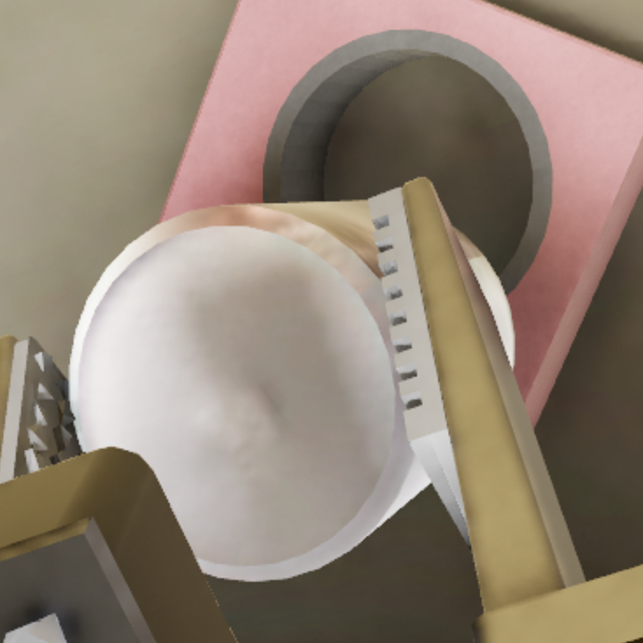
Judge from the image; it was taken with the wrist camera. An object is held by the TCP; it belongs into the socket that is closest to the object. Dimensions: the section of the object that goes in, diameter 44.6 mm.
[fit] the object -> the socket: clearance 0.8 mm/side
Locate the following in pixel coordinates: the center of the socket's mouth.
[401, 184]

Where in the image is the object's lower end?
[376, 341]

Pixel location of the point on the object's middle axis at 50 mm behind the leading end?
[261, 385]

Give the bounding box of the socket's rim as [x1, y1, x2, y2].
[279, 49, 532, 318]

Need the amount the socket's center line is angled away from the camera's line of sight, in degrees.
20°

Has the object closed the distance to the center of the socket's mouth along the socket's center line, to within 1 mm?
no

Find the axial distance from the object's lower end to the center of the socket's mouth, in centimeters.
2.40 cm

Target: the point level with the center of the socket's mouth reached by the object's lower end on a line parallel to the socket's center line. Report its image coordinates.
[426, 324]

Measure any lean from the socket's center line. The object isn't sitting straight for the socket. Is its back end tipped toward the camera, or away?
Toward

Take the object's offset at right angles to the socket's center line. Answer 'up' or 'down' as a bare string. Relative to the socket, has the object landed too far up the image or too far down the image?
down

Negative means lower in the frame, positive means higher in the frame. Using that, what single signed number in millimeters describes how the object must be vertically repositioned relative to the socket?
+24.5 mm
